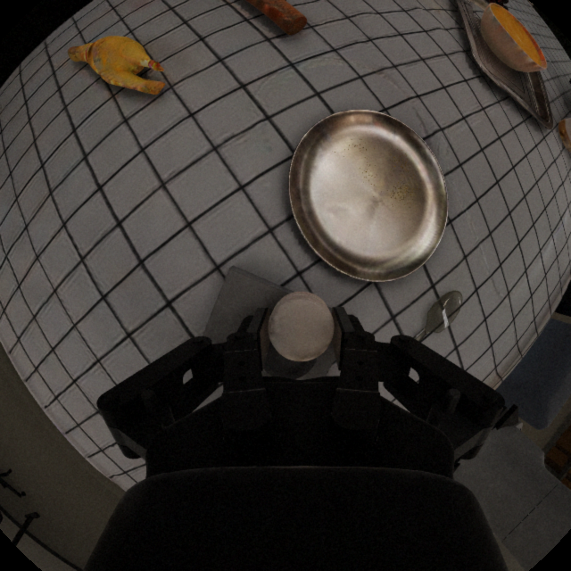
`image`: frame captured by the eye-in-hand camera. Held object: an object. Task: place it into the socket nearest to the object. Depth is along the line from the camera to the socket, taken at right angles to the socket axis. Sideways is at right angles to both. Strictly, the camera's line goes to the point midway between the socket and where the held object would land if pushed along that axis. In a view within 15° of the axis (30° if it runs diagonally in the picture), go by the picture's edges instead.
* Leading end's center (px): [300, 322]
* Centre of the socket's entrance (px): [288, 352]
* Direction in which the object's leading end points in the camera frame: [0.06, -0.12, 0.99]
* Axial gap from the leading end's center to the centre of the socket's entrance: 7.8 mm
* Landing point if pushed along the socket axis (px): [299, 318]
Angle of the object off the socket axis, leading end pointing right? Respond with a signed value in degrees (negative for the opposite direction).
8
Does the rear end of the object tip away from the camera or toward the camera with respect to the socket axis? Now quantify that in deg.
Toward, 4°
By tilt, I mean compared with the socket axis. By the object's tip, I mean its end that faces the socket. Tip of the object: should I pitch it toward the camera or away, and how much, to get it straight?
Toward, 4°
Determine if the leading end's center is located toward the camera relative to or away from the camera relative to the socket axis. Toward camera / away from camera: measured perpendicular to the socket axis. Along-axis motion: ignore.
Toward
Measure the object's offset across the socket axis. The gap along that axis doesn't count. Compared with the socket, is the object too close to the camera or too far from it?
Too close
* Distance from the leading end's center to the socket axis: 24.9 mm
